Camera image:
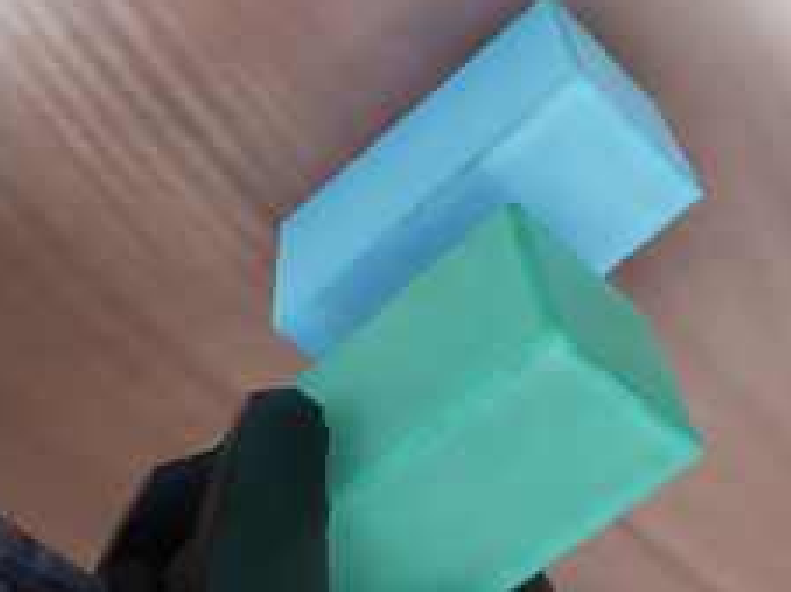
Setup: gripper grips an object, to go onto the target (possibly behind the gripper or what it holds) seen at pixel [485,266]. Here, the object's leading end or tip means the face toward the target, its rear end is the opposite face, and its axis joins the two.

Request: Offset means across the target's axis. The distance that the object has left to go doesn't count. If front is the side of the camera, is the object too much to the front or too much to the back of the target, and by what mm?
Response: Too much to the back, 10 mm.
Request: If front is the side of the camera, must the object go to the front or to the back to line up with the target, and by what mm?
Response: To the front, 10 mm.
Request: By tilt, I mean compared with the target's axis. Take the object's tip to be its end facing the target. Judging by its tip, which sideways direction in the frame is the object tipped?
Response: Left
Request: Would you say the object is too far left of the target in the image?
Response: Yes
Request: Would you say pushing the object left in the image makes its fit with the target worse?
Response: Yes
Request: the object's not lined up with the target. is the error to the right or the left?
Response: to the left
